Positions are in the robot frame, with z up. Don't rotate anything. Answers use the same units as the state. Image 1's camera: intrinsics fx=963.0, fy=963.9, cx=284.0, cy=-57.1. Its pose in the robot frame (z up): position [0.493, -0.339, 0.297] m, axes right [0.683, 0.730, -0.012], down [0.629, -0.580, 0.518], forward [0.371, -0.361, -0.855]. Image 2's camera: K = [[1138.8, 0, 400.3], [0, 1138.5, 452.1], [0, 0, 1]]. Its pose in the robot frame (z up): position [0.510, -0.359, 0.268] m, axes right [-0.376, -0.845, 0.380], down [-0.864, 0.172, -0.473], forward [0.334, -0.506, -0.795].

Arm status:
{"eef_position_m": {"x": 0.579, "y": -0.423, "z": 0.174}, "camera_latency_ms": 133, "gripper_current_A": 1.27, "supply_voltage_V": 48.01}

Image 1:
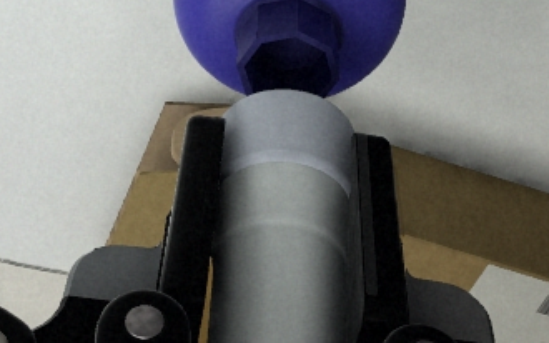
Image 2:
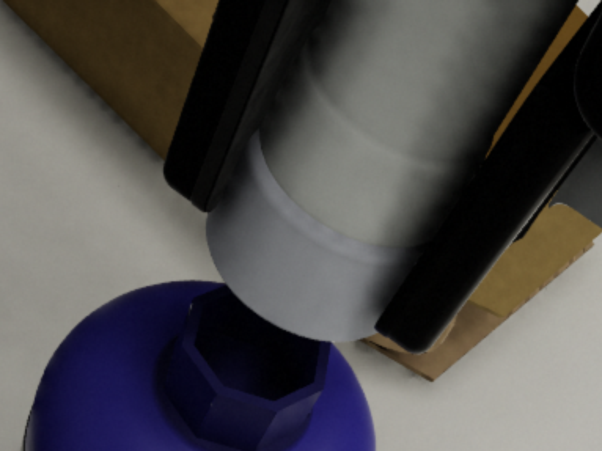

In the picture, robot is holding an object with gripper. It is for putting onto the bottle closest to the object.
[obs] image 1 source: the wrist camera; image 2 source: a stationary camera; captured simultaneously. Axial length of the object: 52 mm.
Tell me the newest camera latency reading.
133 ms
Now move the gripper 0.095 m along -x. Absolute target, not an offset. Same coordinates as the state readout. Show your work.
Now at {"x": 0.579, "y": -0.423, "z": 0.174}
Move by {"x": -0.095, "y": 0.000, "z": 0.000}
x: 0.579 - 0.095 = 0.484
y: -0.423 + 0.000 = -0.423
z: 0.174 + 0.000 = 0.174
=> {"x": 0.484, "y": -0.423, "z": 0.174}
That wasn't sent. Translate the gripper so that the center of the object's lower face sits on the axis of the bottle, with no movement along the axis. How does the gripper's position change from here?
{"x": -0.002, "y": 0.002, "z": 0.000}
